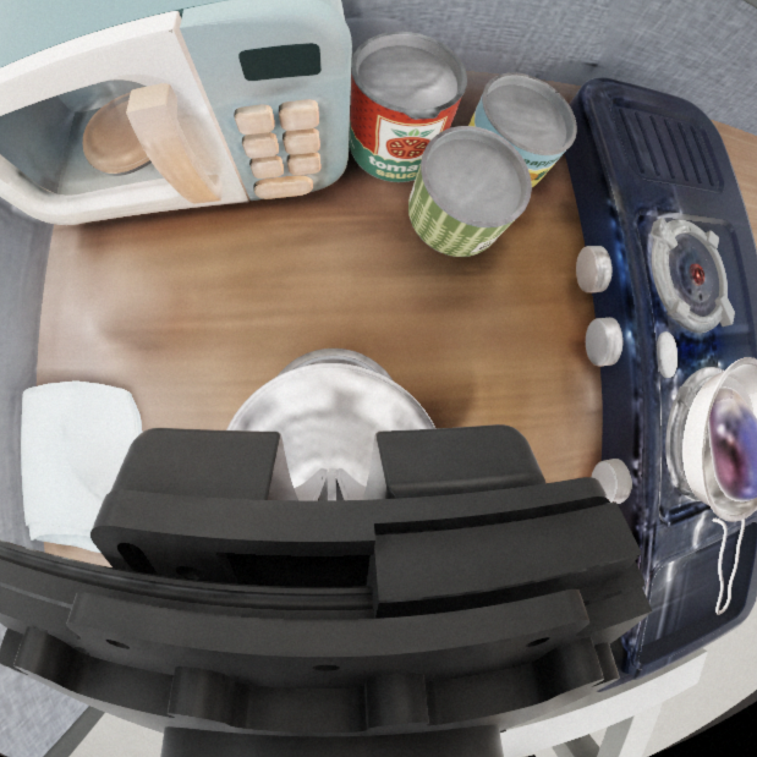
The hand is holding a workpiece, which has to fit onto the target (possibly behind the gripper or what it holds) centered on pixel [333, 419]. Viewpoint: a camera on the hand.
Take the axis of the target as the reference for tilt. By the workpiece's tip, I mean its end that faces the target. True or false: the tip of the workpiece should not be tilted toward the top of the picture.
True

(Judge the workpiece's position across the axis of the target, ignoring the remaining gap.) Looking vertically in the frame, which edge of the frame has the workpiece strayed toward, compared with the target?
The bottom edge

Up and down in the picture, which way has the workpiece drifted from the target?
Down
